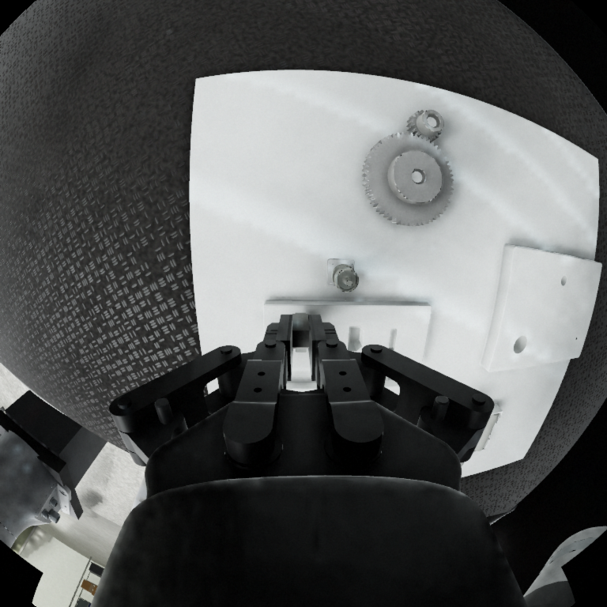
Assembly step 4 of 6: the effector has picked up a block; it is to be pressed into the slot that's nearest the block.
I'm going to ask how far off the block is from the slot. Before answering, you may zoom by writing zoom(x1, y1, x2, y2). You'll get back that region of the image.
zoom(240, 260, 340, 360)
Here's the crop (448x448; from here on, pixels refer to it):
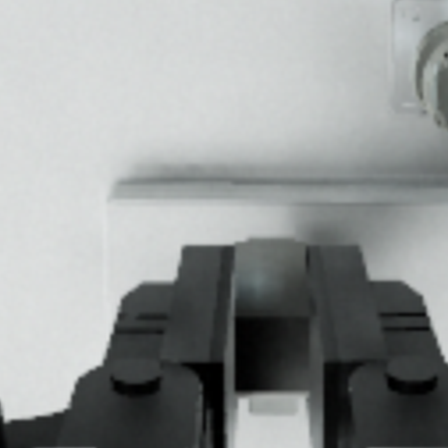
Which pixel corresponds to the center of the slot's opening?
[274, 357]
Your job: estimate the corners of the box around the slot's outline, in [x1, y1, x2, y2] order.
[248, 296, 300, 415]
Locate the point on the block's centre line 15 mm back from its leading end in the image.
[271, 330]
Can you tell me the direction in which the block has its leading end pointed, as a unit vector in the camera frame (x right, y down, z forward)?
[-0.01, -0.18, 0.98]
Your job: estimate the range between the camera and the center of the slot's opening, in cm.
18.9 cm
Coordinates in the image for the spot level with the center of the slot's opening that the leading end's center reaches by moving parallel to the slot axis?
[271, 280]
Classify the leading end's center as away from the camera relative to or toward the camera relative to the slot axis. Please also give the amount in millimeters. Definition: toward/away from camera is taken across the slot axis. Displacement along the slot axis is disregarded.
12 mm toward
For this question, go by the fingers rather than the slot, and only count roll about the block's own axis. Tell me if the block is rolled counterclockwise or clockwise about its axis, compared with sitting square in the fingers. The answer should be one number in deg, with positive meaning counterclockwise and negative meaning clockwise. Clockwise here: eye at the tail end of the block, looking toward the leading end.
-0.3
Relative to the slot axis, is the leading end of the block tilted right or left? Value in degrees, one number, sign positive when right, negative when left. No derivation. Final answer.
-0.2
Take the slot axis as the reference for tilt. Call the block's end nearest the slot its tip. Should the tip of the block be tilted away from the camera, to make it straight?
No
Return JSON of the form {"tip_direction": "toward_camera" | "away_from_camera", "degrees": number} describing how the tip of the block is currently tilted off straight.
{"tip_direction": "away_from_camera", "degrees": 7.2}
